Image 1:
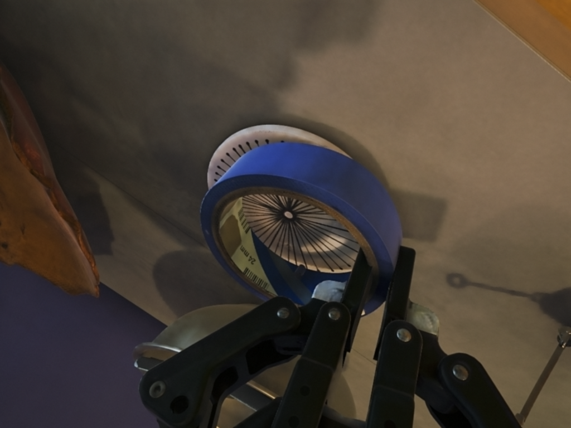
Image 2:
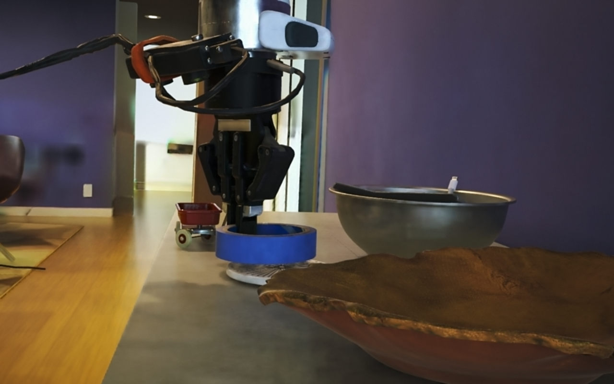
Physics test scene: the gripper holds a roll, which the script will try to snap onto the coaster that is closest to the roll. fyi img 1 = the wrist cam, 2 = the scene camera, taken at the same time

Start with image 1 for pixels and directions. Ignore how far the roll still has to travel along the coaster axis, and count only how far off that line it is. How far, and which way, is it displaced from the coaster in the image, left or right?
11 mm right

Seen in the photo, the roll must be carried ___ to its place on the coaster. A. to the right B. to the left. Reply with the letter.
B

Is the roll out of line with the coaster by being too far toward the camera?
Yes

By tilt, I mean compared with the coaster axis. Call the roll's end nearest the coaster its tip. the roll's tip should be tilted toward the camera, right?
yes

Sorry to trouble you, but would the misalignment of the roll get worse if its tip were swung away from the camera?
Yes
